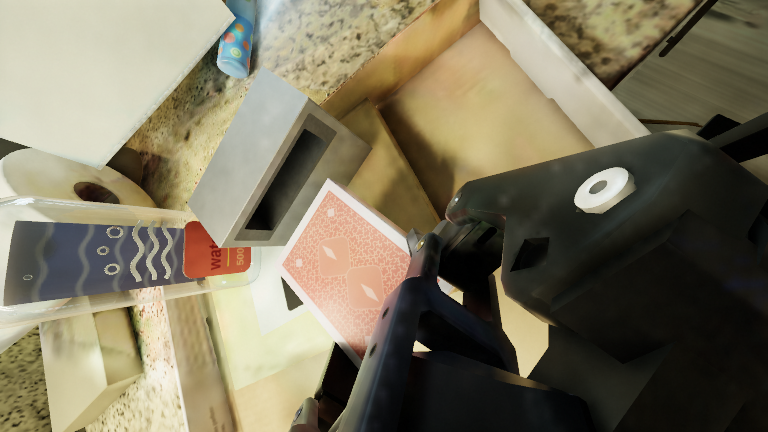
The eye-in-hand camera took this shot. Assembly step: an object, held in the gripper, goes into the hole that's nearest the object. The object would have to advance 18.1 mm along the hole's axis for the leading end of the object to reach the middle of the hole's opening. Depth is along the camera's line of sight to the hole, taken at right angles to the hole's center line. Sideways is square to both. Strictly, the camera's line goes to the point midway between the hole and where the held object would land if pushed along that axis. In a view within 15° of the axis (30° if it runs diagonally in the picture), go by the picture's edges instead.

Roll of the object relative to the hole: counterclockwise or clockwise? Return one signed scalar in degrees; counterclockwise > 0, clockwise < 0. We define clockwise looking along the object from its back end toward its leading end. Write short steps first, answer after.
Across its leading end, its midline runs from [283, 265] to [336, 181]
Matched to the hole, that would run from [284, 265] to [335, 180]
So it's rolled about 2° clockwise
=> -2
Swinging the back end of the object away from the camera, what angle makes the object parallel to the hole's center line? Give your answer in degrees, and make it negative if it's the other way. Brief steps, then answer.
If it were straight, the object would be seen about 57° from end-on
It's seen about 53° from end-on
Its back end leans 57 - 53 = 4° toward the camera, so its leading end points away from the camera
=> 4
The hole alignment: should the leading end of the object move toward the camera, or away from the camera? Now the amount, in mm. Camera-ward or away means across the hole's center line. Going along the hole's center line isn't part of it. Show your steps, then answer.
Leading end at [309, 224], hole at [286, 184]
Gap along the axis ≈ 18.1 mm
Pushed straight in, it lands at [292, 208]
Its miss has a component of 21.6 px away from the camera
Scale that way ≈ 1.07 px/mm
Offset = 21.6 / 1.07 = 20.2 mm
=> toward, 20.2 mm
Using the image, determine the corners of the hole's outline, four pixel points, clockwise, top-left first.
[304, 128], [327, 142], [272, 230], [243, 229]
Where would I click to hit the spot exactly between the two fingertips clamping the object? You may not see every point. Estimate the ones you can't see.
[388, 291]
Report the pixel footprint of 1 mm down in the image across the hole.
1.7
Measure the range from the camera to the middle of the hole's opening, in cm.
15.8 cm
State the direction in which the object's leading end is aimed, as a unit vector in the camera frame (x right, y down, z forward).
[-0.72, -0.55, 0.43]
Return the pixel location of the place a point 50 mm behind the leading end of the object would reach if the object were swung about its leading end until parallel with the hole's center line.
[362, 277]
